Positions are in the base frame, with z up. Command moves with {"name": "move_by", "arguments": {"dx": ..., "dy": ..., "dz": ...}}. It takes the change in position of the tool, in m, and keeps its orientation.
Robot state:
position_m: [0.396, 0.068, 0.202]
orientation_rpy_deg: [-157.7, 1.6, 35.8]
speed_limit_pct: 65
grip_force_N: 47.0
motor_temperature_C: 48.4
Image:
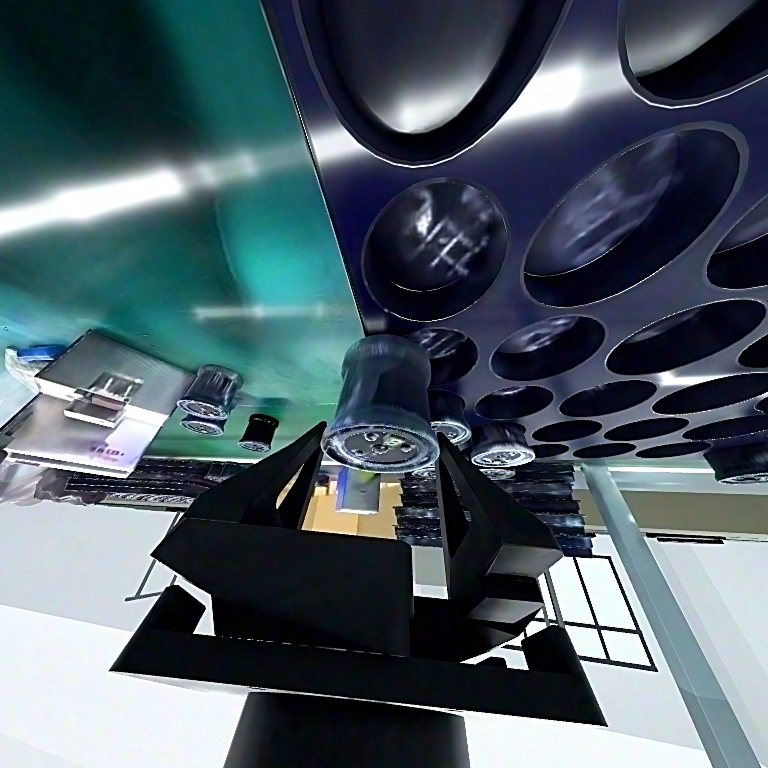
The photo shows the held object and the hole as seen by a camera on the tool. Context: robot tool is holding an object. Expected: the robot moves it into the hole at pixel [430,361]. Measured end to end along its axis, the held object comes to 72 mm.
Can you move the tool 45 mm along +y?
{"name": "move_by", "arguments": {"dx": 0.000, "dy": 0.045, "dz": 0.000}}
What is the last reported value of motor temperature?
48.4 C
